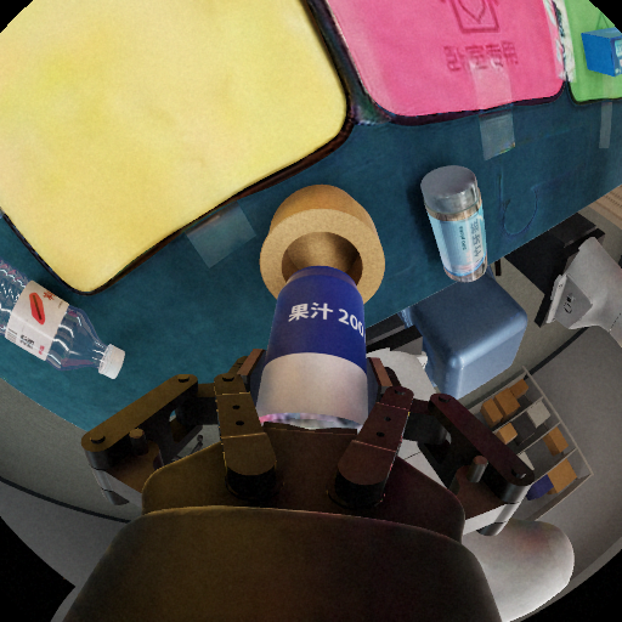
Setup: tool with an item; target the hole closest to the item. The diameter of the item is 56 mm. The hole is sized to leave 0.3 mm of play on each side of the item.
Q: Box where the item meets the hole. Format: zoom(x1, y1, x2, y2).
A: zoom(190, 190, 480, 480)
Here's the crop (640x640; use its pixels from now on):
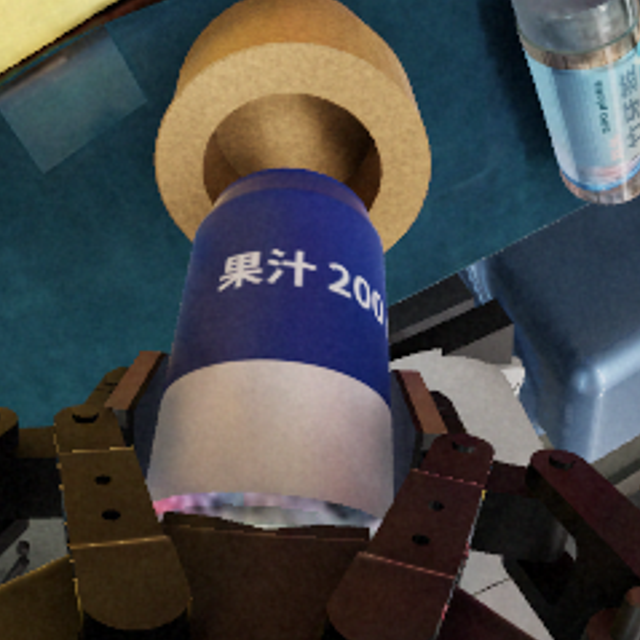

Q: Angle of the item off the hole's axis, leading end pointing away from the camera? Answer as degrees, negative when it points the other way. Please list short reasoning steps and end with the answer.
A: Leading end at [290, 229]
50 mm back along its center line: [279, 368]
If it were straight, that would be at [282, 348]
The difference has a component of 22.1 px away from the camera
At about 2.69 px/mm, that's 22.1 / 2.69 = 8.2 mm
Its tail end leans asin(8.2 / 50) = 9° that way, so its leading end points towards the camera
=> -9

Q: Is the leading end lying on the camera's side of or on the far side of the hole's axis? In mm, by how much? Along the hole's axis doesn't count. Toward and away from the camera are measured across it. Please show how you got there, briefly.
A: Leading end at [290, 229], hole at [291, 175]
Gap along the axis ≈ 13.7 mm
Pushed straight in, it lands at [291, 204]
Its miss has a component of 29.1 px away from the camera
Scale that way ≈ 2.65 px/mm
Offset = 29.1 / 2.65 = 11.0 mm
=> 11.0 mm to the far side

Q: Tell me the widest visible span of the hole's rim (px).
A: 180

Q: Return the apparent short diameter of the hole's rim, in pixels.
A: 153

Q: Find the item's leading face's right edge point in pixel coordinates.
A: [369, 234]

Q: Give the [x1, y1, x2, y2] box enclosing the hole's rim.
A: [202, 92, 382, 247]

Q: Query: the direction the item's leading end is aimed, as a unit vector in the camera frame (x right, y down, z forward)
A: [0.08, -0.75, 0.66]

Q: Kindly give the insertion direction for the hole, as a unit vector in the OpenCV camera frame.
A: [0.06, -0.63, 0.77]

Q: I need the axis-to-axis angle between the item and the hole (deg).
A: 9
